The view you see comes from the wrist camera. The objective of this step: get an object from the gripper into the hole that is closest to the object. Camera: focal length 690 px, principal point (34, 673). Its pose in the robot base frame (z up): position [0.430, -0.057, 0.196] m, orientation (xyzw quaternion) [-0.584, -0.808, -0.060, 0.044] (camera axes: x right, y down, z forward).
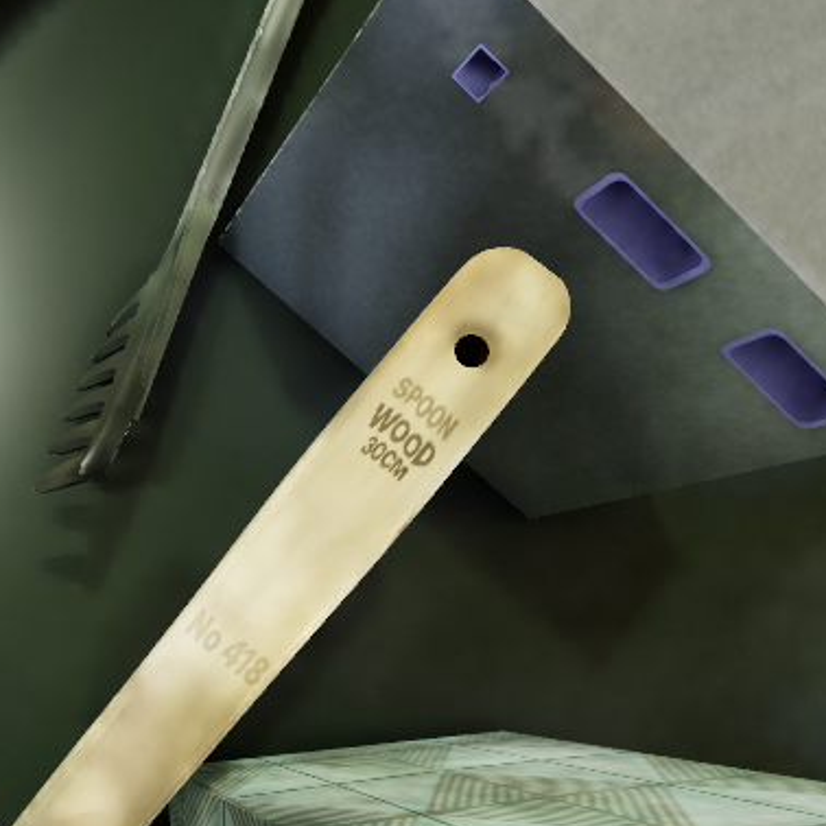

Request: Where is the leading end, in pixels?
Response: (531, 273)

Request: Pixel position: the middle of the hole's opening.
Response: (640, 233)

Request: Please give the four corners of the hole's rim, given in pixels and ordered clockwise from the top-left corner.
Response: (576, 206), (621, 175), (707, 261), (658, 286)

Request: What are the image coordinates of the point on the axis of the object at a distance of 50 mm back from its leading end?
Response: (362, 479)

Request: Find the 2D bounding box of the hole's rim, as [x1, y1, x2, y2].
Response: [576, 175, 707, 286]

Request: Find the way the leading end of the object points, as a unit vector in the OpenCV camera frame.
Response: [0.64, -0.77, 0.04]

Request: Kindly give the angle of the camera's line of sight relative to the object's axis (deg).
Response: 46°

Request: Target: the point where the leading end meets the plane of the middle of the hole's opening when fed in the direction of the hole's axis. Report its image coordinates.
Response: (595, 184)

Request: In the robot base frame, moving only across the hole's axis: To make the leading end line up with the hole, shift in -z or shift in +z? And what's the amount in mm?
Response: -z, 0.3 mm

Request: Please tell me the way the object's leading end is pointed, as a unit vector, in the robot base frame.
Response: [-0.93, 0.37, 0.02]

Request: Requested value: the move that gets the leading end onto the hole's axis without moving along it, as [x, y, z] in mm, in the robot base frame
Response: [4.1, 12.3, -0.3]

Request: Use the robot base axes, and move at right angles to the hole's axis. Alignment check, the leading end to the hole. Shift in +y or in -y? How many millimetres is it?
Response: +y, 12.3 mm

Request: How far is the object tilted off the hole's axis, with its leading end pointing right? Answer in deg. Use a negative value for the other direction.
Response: +3

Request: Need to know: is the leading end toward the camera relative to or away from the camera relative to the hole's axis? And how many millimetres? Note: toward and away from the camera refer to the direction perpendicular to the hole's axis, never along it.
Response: toward, 5.7 mm

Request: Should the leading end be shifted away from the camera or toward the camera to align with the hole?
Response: away

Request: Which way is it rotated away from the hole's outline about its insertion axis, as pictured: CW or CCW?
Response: CCW

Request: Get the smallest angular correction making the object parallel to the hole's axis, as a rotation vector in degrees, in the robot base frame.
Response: [0, -1, 3]

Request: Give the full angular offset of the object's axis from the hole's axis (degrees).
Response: 3°
